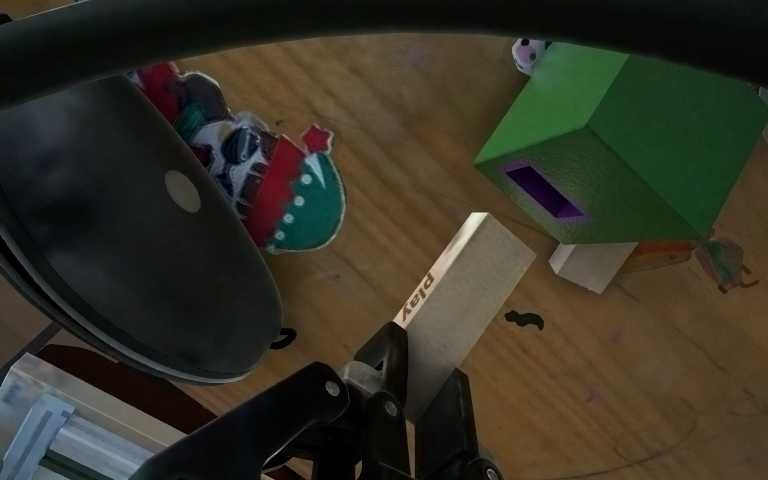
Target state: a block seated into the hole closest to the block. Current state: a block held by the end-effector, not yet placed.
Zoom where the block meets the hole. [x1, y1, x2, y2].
[370, 100, 710, 440]
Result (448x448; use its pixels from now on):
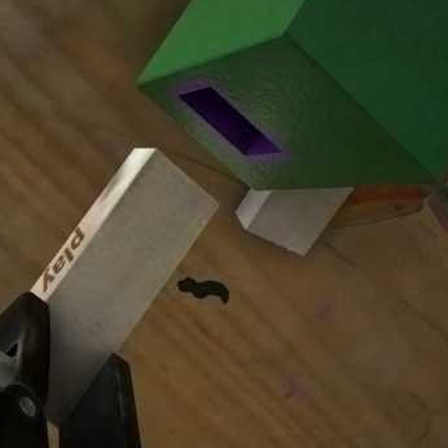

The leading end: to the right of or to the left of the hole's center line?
left

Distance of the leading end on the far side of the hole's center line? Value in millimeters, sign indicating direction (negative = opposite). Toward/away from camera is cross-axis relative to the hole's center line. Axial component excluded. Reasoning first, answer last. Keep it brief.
Leading end at (177, 175), hole at (228, 123)
Gap along the axis ≈ 14.7 mm
Pushed straight in, it lands at (203, 134)
Its miss has a component of 22.1 px further from the camera
Scale that way ≈ 1.59 px/mm
Offset = 22.1 / 1.59 = 13.9 mm
So: +13.9

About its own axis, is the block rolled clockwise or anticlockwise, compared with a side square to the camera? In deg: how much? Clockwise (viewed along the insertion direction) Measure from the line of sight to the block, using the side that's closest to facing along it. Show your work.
Across its leading end, its midline runs from (145, 147) to (208, 202)
Square to the camera, that would run from (139, 149) to (215, 201)
So it's rolled about 25° clockwise
So: clockwise, 25 degrees

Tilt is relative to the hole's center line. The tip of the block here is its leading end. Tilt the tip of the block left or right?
Left

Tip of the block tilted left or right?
Right

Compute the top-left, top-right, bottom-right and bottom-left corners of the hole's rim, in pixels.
(177, 95), (210, 86), (282, 151), (245, 156)

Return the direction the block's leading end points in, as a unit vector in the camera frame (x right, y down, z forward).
[0.60, -0.79, 0.13]

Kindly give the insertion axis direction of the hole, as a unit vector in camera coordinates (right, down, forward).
[0.56, -0.80, 0.22]

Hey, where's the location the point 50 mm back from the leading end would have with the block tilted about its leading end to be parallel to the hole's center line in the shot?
(80, 326)

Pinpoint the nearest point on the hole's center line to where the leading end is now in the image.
(200, 167)

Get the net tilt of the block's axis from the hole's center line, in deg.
5 degrees
